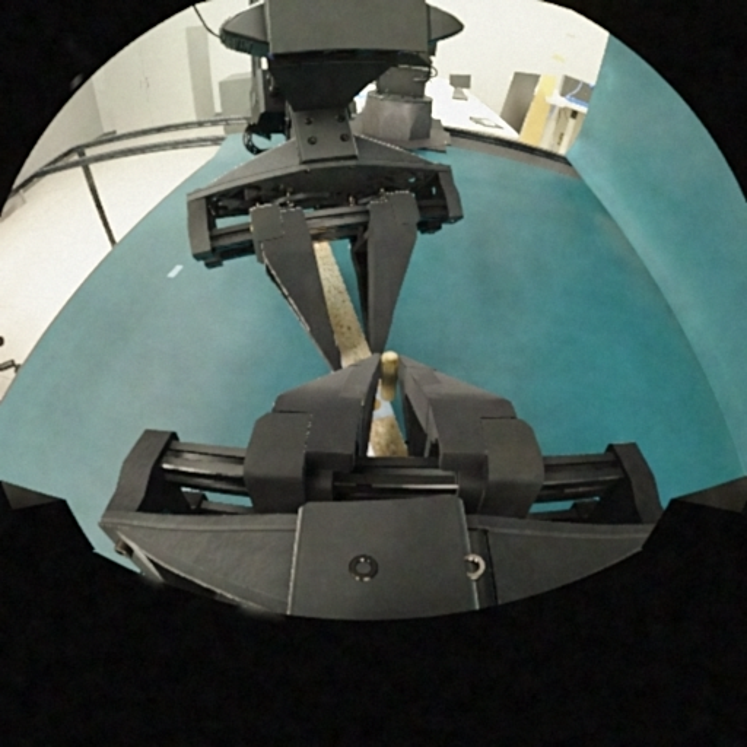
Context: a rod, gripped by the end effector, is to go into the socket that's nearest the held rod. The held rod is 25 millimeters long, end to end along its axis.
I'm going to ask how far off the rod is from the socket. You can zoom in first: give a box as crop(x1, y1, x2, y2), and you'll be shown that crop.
crop(290, 300, 440, 450)
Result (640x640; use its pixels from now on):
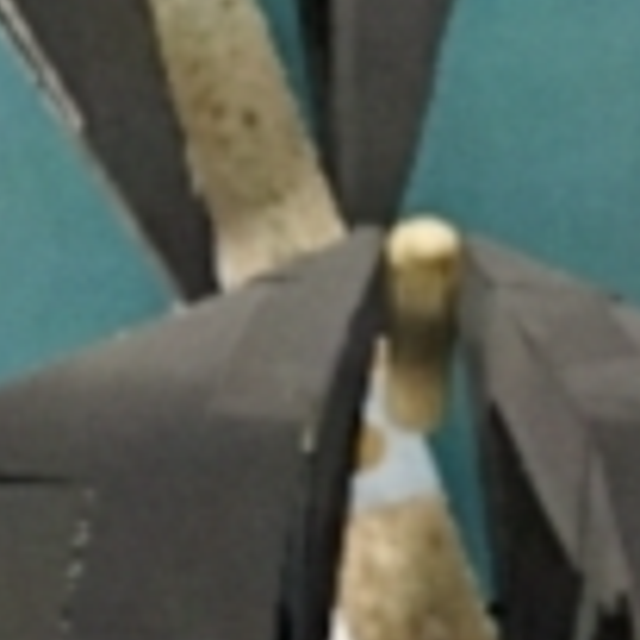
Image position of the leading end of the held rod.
[415, 416]
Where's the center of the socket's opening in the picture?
[354, 446]
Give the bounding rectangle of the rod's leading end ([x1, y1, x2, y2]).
[380, 394, 449, 439]
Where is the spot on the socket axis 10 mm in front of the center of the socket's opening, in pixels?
[360, 399]
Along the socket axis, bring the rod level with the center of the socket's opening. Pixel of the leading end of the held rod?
[408, 454]
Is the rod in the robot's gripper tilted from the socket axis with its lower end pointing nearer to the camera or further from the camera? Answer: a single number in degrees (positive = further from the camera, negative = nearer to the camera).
-15
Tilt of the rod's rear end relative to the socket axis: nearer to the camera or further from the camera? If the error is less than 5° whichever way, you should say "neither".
Further
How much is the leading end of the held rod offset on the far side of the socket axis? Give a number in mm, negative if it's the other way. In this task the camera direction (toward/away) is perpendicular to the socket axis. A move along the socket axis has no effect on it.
0
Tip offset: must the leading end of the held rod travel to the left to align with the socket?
Yes
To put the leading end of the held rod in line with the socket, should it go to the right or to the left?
Left
